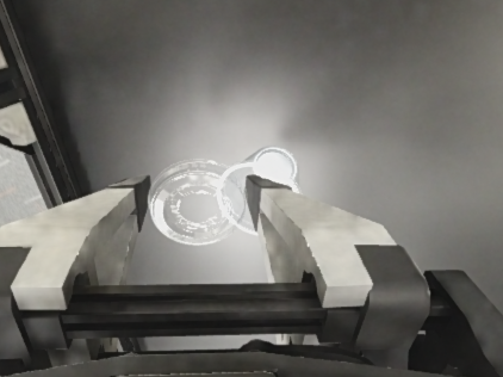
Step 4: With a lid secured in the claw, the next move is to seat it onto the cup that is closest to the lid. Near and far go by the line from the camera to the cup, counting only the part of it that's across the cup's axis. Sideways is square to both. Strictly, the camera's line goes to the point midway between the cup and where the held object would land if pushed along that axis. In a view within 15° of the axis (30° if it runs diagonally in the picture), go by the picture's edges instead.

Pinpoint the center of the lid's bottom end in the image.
(198, 201)

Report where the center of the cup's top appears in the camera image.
(257, 201)

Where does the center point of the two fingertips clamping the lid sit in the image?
(198, 179)

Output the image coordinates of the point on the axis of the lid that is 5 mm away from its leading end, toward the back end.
(198, 208)

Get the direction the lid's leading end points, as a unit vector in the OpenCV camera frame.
[-0.05, -0.53, 0.85]

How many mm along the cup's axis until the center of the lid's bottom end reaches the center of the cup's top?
12 mm

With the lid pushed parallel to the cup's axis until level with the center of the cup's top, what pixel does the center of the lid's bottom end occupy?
(207, 188)

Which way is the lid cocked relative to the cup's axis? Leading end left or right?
Left

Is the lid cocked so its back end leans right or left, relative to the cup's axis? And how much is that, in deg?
Right, 23°

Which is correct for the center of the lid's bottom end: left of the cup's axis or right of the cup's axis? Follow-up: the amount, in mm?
Left, 24 mm
